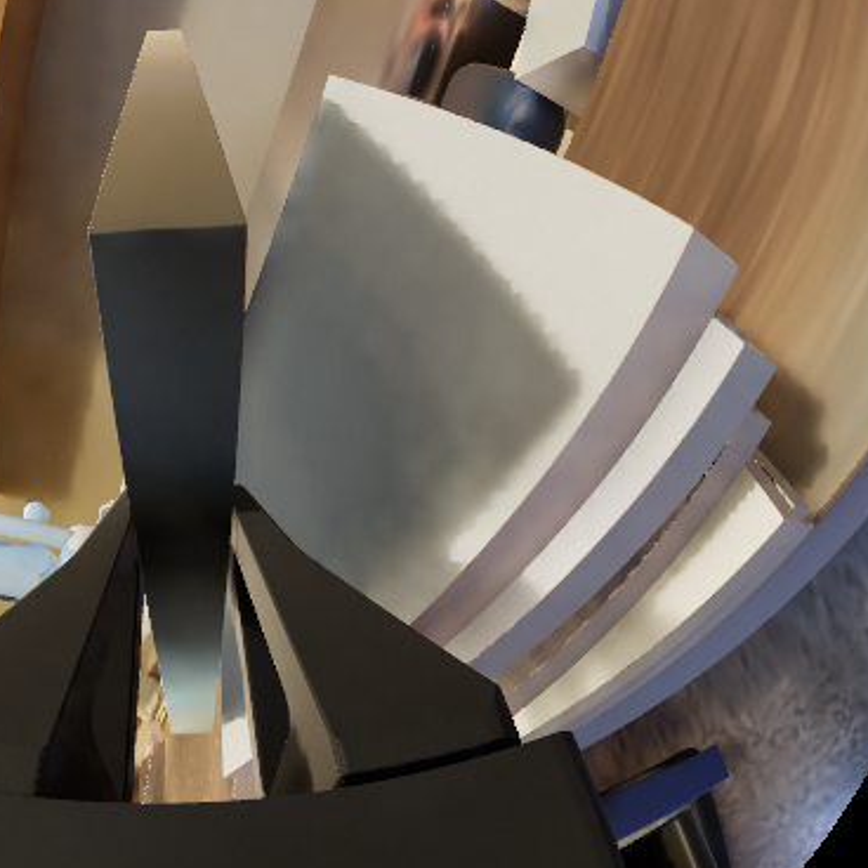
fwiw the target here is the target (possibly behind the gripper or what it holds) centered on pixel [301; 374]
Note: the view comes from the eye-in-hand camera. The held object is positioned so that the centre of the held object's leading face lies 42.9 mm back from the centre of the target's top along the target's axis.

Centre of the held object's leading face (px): (198, 349)
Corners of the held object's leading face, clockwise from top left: (181, 29), (247, 225), (212, 733), (191, 368)
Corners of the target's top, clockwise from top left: (328, 73), (695, 225), (223, 779), (210, 405)
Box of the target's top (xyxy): [210, 73, 695, 779]
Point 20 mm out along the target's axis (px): (256, 363)
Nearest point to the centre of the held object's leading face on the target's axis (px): (204, 350)

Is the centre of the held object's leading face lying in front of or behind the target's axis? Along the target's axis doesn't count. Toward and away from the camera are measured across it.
Behind

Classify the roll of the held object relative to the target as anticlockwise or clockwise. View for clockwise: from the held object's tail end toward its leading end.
Clockwise

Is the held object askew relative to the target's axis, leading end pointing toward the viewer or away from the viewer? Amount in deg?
7° toward

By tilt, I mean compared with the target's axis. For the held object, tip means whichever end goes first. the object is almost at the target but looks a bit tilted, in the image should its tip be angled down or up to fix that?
its tip should be angled down.
